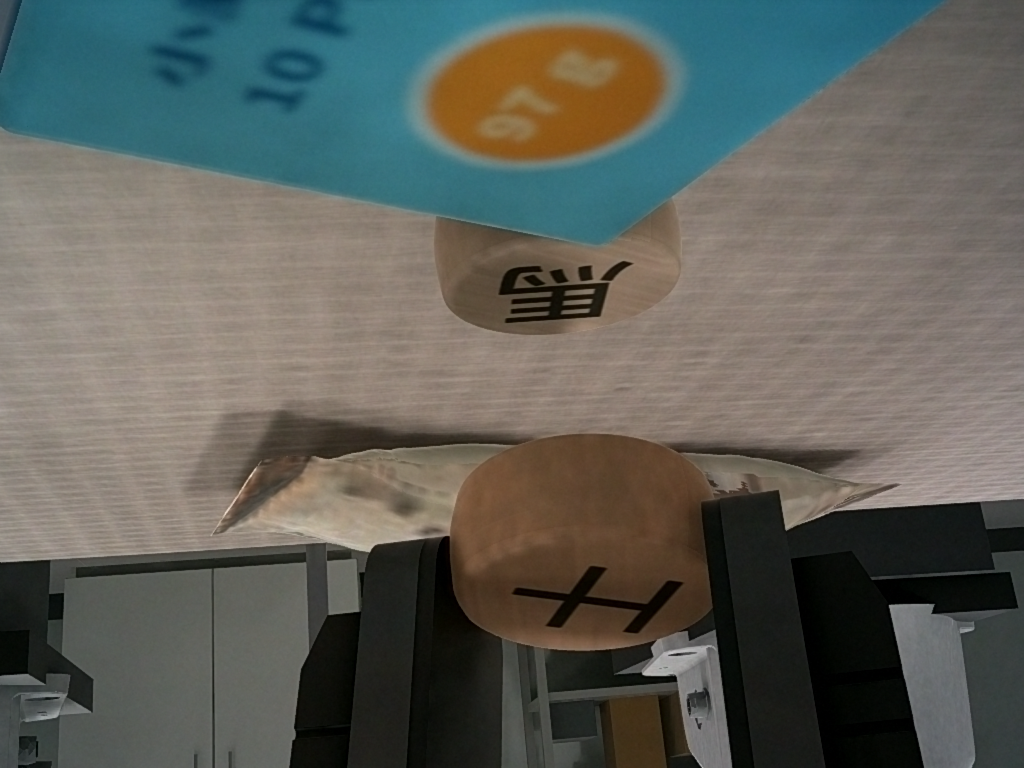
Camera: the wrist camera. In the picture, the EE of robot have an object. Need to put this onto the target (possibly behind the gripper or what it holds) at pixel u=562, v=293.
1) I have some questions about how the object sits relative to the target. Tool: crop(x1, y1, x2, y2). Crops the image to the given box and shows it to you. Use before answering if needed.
crop(290, 138, 920, 768)
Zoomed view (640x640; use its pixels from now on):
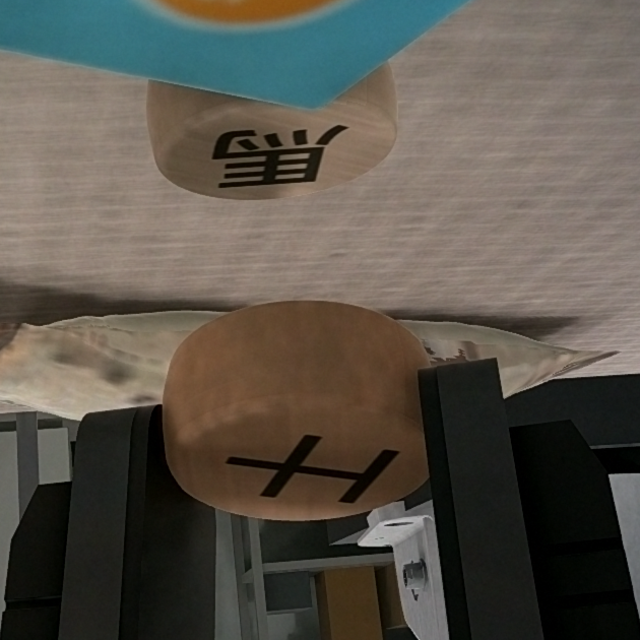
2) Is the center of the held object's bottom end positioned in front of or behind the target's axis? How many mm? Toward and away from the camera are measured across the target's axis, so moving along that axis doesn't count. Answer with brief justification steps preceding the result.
Leading end at (298, 366), target at (276, 157)
Gap along the axis ≈ 21.5 mm
Pushed straight on, it lands at (274, 157)
Its miss has a component of 0.4 px toward the viewer
Scale that way ≈ 3.99 px/mm
Offset = 0.4 / 3.99 = 0.1 mm
Answer: in front, 0.1 mm
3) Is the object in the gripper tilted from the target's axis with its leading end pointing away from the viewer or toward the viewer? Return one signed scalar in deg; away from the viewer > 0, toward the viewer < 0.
17
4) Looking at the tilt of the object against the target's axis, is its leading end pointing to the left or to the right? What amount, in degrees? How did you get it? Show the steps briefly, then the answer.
Leading end at (298, 366)
10 mm back along its center line: (302, 464)
If it were straight, that would be at (310, 473)
The difference has a component of 6.5 px to the left
At about 11.11 px/mm, that's 6.5 / 11.11 = 0.6 mm
Its back end leans asin(0.6 / 10) = 3° that way, so its leading end points to the right
Answer: right, 3 degrees
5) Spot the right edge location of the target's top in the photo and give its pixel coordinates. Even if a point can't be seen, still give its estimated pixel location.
(399, 143)
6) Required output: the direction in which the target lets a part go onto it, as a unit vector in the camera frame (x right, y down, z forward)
[-0.09, -0.94, 0.33]
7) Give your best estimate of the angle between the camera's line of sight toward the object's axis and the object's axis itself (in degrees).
60 degrees
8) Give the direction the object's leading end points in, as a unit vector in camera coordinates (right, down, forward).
[0.00, -0.81, 0.59]
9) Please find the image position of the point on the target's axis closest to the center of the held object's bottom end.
(300, 366)
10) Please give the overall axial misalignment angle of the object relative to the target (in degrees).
17 degrees
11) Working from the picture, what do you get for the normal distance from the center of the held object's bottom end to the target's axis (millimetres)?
0.2 mm
